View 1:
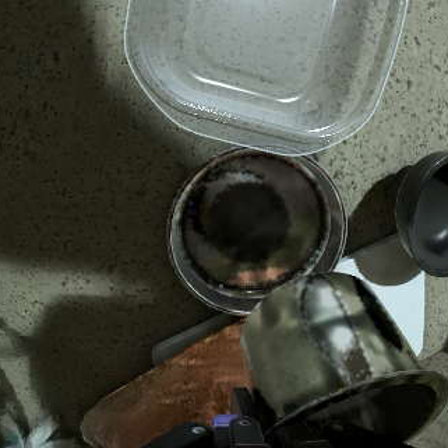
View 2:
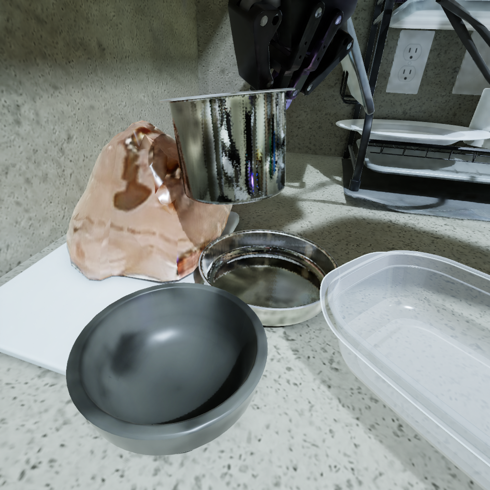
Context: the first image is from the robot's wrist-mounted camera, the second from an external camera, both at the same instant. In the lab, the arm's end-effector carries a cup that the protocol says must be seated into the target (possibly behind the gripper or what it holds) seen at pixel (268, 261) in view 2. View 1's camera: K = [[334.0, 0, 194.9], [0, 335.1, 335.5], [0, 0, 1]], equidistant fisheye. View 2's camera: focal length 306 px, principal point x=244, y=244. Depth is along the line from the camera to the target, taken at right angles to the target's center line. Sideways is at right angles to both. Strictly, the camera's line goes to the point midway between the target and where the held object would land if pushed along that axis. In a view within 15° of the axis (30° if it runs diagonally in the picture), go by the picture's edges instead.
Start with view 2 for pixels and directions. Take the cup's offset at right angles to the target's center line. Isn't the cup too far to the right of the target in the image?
No
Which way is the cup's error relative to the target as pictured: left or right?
Left
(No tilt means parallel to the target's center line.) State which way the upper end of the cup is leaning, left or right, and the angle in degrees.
Left, 6.3 degrees
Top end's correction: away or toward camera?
toward
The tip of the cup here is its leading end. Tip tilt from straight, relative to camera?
4.7° toward the camera.
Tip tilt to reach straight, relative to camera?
4.7° away from the camera.
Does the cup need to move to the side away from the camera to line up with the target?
No
